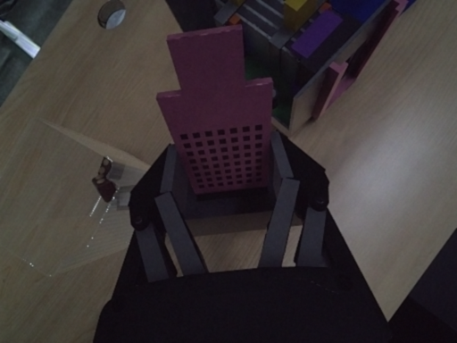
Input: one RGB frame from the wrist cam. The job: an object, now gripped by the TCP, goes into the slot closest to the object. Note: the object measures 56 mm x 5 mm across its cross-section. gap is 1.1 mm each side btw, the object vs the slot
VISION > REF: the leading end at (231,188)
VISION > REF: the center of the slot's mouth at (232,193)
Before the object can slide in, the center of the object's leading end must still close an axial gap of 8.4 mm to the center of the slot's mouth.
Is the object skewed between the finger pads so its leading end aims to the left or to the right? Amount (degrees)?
0°

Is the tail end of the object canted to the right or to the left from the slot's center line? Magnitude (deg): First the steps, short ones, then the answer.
Leading end at (231,188)
50 mm back along its center line: (223,142)
If it were straight, that would be at (223,144)
The difference has a component of 0.0 px to the left
At about 1.67 px/mm, that's 0.0 / 1.67 = 0.0 mm
Its tail end leans asin(0.0 / 50) = 0° that way
Answer: 0°

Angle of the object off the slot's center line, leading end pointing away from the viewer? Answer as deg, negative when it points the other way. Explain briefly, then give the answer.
Leading end at (231,188)
50 mm back along its center line: (223,142)
If it were straight, that would be at (223,144)
The difference has a component of 2.6 px away from the viewer
At about 1.21 px/mm, that's 2.6 / 1.21 = 2.1 mm
Its tail end leans asin(2.1 / 50) = 2° that way, so its leading end points toward the viewer
Answer: -2
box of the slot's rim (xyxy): [196, 186, 268, 201]
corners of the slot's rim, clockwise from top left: (196,194), (267,186), (268,193), (196,201)
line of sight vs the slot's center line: 31°
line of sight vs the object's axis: 35°
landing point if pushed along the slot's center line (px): (232,194)
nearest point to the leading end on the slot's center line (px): (231,188)
